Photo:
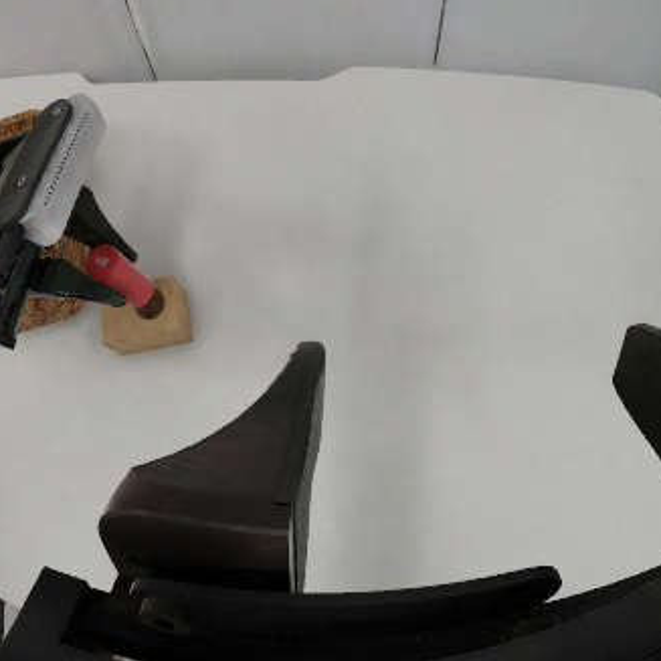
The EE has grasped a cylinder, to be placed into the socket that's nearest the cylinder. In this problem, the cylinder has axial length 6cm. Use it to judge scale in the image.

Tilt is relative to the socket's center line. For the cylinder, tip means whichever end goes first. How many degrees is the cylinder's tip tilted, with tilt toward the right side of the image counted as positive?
5°
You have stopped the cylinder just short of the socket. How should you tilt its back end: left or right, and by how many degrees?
Right, 5°
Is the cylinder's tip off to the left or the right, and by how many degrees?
The right, 5°
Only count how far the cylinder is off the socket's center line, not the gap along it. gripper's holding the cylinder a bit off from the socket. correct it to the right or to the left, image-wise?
to the left
